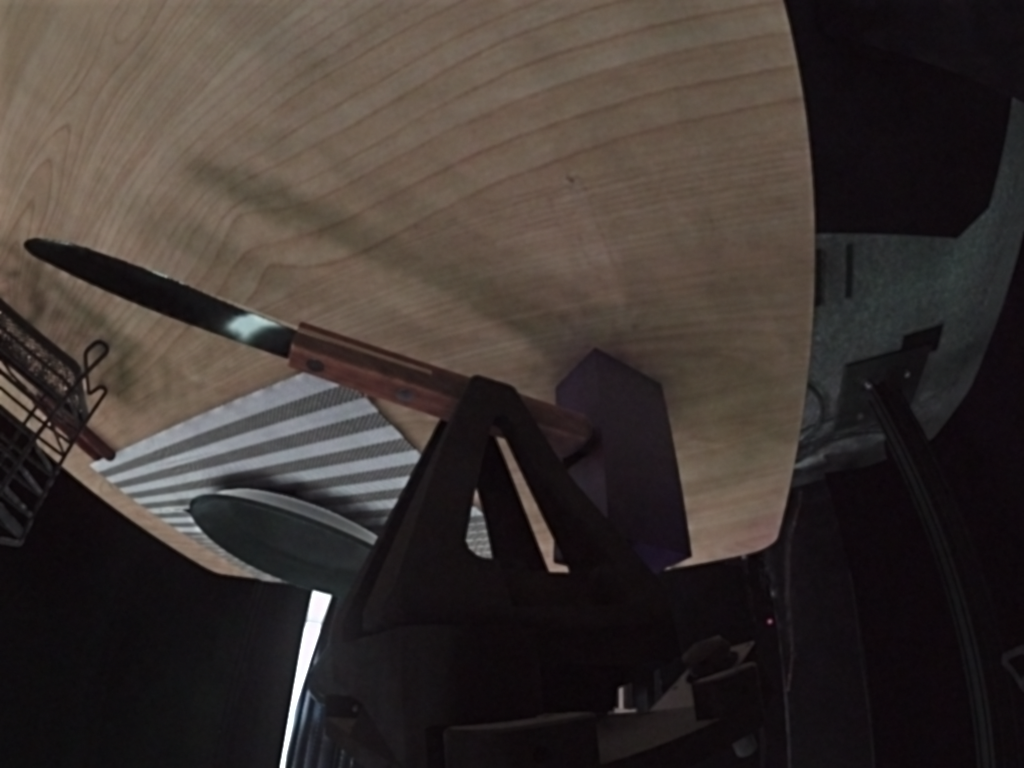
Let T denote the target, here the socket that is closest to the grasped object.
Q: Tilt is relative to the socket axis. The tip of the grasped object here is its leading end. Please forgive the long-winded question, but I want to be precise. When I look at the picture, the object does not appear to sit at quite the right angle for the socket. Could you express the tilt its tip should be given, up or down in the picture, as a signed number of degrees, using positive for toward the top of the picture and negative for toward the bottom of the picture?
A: -4.7°
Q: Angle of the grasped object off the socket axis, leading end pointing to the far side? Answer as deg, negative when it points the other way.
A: +3.7
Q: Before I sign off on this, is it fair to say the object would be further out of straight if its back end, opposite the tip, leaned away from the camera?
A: No
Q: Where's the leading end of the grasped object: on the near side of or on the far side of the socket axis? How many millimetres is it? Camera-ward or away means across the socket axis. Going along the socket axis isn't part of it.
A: Near side, 3.4 mm
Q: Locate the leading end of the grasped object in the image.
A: (581, 438)
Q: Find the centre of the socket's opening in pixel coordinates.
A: (576, 449)
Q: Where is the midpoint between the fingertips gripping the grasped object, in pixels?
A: (478, 397)
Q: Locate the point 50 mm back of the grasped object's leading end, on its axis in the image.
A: (448, 395)
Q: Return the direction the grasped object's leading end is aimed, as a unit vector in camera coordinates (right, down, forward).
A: [0.87, 0.31, 0.39]
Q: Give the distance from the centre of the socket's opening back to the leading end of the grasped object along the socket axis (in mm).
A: 1.8 mm
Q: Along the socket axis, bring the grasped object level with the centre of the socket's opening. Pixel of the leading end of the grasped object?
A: (585, 440)
